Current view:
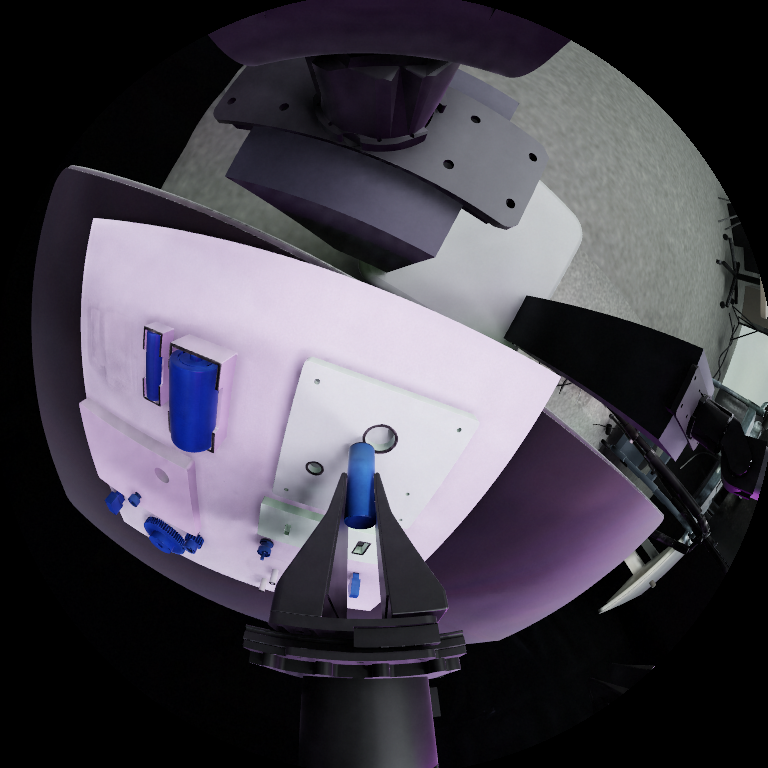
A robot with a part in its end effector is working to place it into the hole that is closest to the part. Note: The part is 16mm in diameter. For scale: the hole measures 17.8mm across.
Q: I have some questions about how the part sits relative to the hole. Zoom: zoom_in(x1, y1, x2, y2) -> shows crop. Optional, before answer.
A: zoom_in(320, 390, 450, 520)
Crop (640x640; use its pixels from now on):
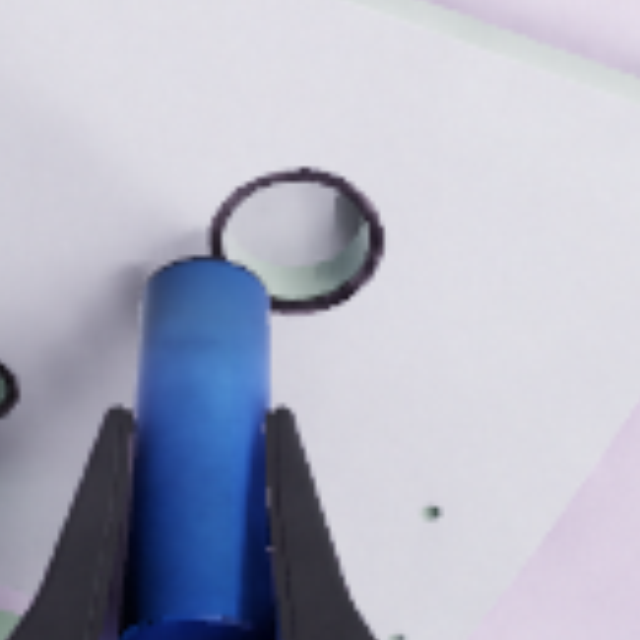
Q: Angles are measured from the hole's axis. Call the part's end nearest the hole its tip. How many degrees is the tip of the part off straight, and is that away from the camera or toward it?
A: 10°, toward the camera
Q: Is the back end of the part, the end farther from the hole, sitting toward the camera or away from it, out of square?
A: Away from it
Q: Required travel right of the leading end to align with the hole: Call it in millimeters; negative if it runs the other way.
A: 11
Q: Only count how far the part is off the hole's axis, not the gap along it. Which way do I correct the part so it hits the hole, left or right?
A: right
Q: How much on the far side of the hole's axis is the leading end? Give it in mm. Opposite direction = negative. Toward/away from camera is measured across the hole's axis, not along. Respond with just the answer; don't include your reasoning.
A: 7
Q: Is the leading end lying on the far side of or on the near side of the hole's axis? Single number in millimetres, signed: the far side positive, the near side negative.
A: 7
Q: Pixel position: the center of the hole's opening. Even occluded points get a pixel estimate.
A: (296, 243)
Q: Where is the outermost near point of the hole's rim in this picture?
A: (298, 181)
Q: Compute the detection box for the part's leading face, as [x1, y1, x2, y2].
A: [141, 253, 269, 339]
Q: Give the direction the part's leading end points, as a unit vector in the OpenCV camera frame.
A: [-0.04, -0.55, 0.84]
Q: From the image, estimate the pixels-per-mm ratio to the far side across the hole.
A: 6.6
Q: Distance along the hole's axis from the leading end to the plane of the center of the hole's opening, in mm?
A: 2 mm
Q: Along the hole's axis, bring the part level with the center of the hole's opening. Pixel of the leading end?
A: (205, 286)
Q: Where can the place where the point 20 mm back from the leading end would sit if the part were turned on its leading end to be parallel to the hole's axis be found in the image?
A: (200, 402)
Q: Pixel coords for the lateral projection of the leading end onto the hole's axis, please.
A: (297, 254)
